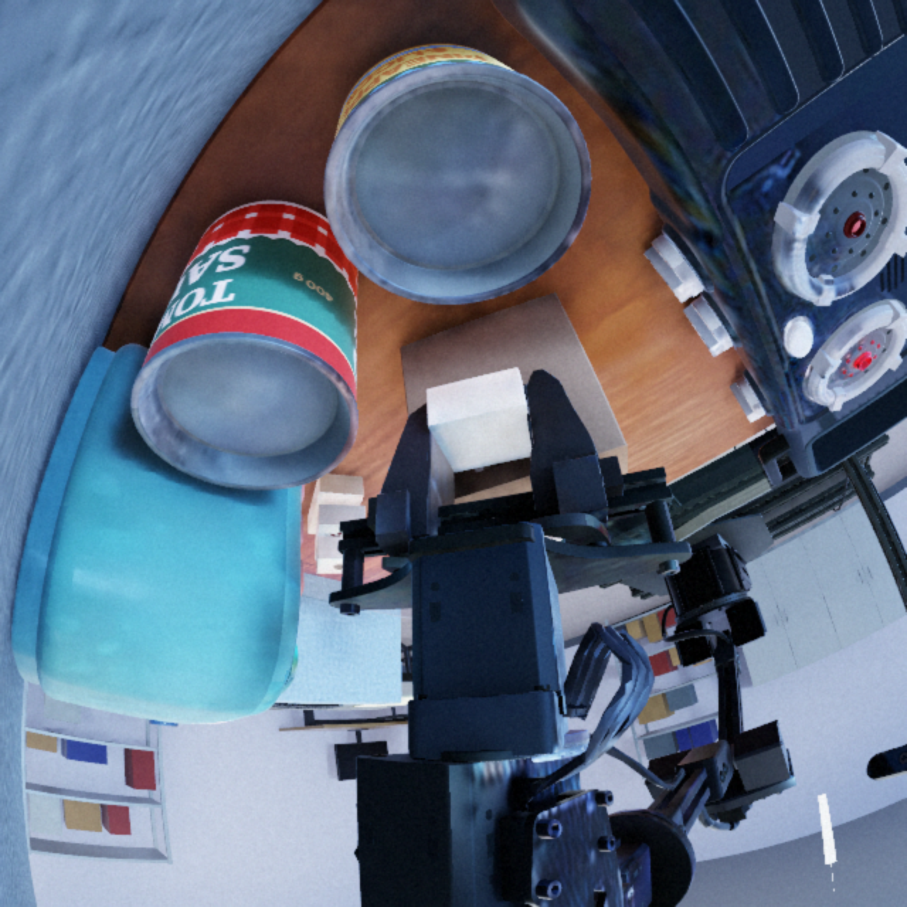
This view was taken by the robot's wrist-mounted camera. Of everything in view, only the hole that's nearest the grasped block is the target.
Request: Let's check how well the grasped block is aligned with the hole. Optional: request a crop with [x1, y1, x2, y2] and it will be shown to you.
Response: [400, 350, 590, 540]
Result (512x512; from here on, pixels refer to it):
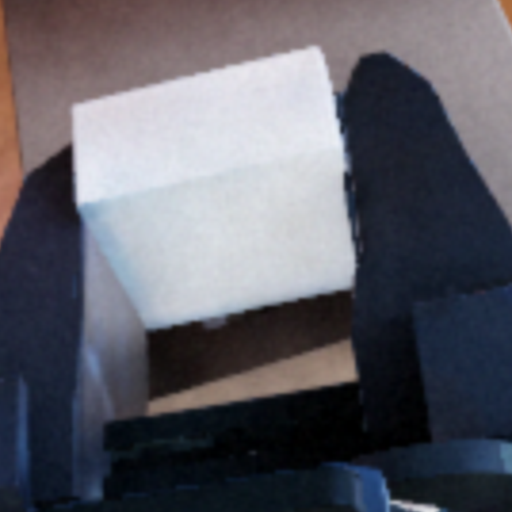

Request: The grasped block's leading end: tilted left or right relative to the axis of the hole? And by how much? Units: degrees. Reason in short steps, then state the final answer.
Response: Leading end at (253, 259)
20 mm back along its center line: (218, 171)
If it were straight, that would be at (210, 175)
The difference has a component of 9.4 px right
At about 8.34 px/mm, that's 9.4 / 8.34 = 1.1 mm
Its tail end leans asin(1.1 / 20) = 3° that way, so its leading end points left
Final answer: Left, 3 deg

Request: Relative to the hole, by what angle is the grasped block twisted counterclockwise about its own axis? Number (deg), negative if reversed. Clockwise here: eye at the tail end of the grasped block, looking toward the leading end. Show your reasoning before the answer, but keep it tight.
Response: Across its leading end, its midline runs from (142, 283) to (366, 234)
Matched to the hole, that would run from (143, 291) to (364, 226)
So it's rolled about 5° clockwise
Final answer: -5

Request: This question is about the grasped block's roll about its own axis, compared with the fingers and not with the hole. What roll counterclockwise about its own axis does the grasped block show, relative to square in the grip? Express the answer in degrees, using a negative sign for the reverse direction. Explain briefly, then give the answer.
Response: Across its leading end, its midline runs from (142, 283) to (366, 234)
Square in the fingers, that would run from (142, 280) to (367, 237)
So it's rolled about 2° counterclockwise
Final answer: 2

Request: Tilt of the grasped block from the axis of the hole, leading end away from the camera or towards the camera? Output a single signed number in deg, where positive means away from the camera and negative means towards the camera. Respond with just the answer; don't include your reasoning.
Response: 0

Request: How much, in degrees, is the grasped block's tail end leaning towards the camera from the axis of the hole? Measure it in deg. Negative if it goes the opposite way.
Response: 0

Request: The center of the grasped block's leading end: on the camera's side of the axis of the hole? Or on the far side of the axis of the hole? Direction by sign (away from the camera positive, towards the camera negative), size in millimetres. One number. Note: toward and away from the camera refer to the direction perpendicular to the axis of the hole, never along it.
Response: 0.0
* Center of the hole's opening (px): (305, 244)
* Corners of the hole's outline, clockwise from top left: (184, 232), (400, 160), (433, 257), (205, 331)
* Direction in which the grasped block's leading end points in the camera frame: [0.28, 0.52, 0.81]
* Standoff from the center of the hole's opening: 2.1 mm
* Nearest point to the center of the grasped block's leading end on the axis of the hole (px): (301, 236)
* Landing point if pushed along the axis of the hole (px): (257, 267)
